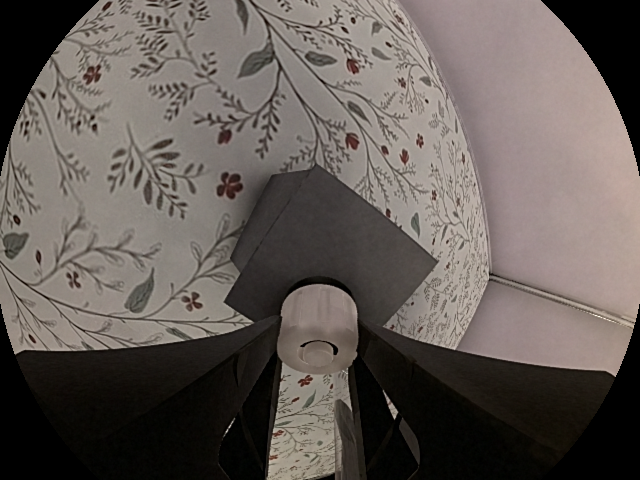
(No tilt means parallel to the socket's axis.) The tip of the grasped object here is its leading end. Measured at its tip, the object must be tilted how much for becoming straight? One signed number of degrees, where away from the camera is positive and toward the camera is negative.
+9°
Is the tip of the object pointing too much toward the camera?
Yes
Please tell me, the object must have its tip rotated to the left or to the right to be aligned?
To the left.
